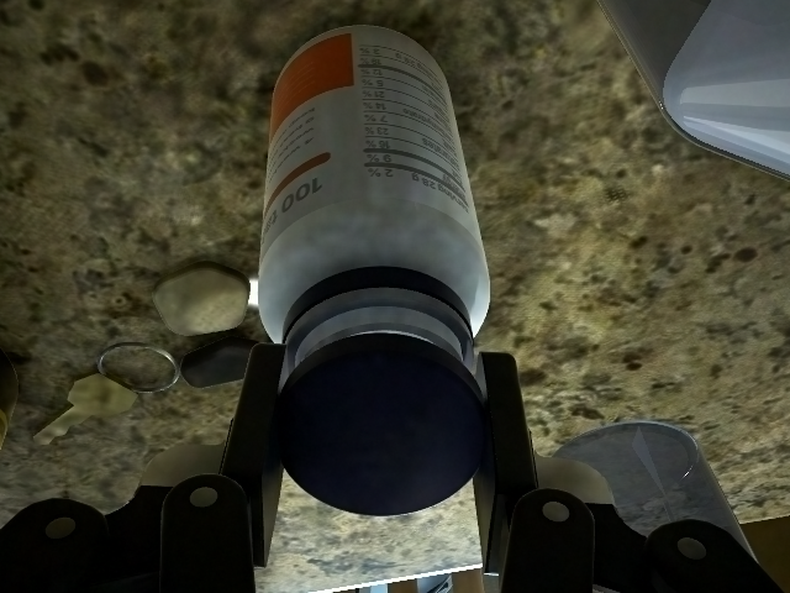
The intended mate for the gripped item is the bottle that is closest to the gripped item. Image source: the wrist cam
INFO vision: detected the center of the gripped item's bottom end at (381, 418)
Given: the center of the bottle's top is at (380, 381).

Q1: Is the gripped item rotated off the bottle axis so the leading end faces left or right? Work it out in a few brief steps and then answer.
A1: Leading end at (381, 418)
10 mm back along its center line: (380, 455)
If it were straight, that would be at (384, 464)
The difference has a component of 3.3 px left
At about 5.68 px/mm, that's 3.3 / 5.68 = 0.6 mm
Its back end leans asin(0.6 / 10) = 3° that way, so its leading end points right
Answer: Right
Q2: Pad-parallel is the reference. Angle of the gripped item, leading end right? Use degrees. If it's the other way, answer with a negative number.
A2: 0
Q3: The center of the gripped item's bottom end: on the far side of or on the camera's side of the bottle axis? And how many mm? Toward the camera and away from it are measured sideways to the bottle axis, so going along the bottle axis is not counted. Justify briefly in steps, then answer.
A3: Leading end at (381, 418), bottle at (380, 381)
Gap along the axis ≈ 9.4 mm
Pushed straight on, it lands at (379, 379)
Its miss has a component of 2.1 px towards the camera
Scale that way ≈ 3.32 px/mm
Offset = 2.1 / 3.32 = 0.6 mm
Answer: Camera's side, 0.6 mm
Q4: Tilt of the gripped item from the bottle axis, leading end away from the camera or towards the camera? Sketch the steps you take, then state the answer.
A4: If it were straight, the gripped item would be seen about 53° from end-on
It's seen about 40° from end-on
Its back end leans 53 - 40 = 13° towards the camera, so its leading end points away from the camera
Answer: Away
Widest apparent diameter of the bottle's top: 170 px
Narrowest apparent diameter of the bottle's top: 109 px
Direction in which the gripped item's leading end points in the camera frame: [0.00, -0.52, 0.86]
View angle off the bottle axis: 50°
